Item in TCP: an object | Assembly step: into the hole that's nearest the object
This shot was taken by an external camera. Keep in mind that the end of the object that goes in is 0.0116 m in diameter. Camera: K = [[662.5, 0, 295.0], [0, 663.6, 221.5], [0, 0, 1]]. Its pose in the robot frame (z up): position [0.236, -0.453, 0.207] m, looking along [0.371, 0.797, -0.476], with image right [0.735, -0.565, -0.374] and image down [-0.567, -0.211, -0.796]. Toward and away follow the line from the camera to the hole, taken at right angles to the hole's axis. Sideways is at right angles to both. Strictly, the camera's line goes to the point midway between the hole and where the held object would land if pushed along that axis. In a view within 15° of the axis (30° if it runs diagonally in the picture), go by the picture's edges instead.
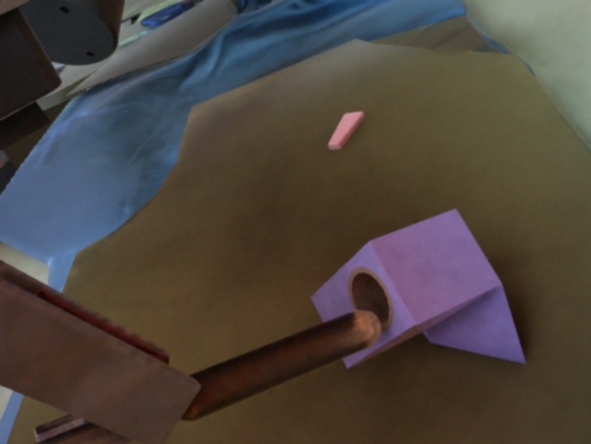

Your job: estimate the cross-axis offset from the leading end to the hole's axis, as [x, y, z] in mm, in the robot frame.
[1.7, 5.0, 4.8]
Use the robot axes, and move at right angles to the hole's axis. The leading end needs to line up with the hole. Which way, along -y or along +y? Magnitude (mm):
5.0 mm +y
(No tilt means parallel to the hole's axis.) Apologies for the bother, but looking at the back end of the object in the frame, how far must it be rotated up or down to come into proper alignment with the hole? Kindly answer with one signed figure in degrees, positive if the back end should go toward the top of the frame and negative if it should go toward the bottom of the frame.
-2°
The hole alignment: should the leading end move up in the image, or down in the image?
Up
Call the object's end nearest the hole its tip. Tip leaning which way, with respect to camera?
Toward the camera.
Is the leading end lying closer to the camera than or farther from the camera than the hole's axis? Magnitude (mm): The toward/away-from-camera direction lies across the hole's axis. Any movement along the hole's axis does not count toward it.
1.4 mm closer
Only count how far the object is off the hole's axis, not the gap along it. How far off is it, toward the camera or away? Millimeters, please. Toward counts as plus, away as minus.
+1.4 mm
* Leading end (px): [373, 323]
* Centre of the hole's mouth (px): [369, 299]
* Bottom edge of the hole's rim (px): [382, 326]
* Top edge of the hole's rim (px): [357, 273]
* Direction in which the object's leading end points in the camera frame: [0.86, -0.26, 0.44]
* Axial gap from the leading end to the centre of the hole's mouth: 3.3 mm
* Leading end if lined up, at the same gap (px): [361, 303]
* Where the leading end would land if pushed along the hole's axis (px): [382, 320]
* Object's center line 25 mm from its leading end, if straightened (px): [306, 355]
